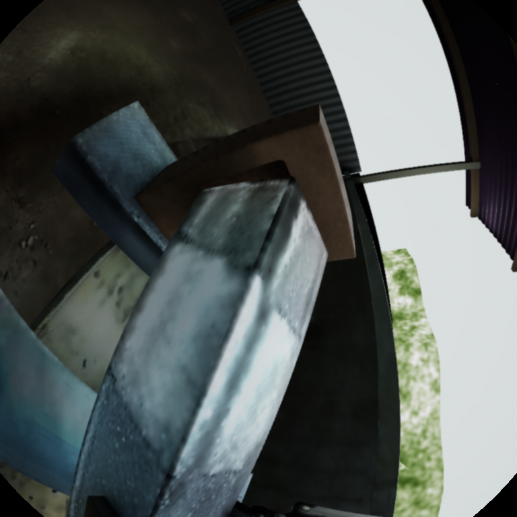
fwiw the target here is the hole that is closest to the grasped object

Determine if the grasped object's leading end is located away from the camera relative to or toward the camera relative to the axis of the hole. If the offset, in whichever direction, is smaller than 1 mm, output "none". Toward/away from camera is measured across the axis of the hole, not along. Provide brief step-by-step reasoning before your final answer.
Leading end at [267, 223], hole at [259, 213]
Gap along the axis ≈ 15.4 mm
Pushed straight in, it lands at [272, 205]
Its miss has a component of 12.5 px toward the camera
Scale that way ≈ 1.43 px/mm
Offset = 12.5 / 1.43 = 8.7 mm
=> toward
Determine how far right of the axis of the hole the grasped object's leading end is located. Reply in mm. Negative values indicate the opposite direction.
5.5
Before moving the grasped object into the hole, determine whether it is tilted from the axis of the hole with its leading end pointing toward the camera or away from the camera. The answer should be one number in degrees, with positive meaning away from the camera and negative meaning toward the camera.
-16
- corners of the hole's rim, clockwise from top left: [199, 187], [283, 158], [315, 241], [242, 252]
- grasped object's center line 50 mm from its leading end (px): [225, 320]
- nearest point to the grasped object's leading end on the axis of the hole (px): [252, 231]
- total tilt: 16°
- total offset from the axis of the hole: 10.3 mm
